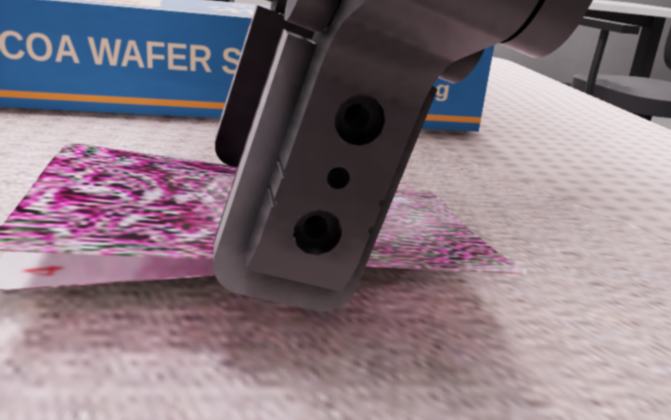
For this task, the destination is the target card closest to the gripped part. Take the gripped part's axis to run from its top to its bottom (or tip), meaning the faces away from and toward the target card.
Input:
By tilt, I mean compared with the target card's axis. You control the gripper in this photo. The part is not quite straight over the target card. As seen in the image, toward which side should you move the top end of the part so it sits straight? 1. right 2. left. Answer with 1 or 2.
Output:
2
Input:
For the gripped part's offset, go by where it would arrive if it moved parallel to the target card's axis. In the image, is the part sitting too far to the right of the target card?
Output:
Yes
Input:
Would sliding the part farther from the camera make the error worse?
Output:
No
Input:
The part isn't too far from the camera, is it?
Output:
No, it isn't.
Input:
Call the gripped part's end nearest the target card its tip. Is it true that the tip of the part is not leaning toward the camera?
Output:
No
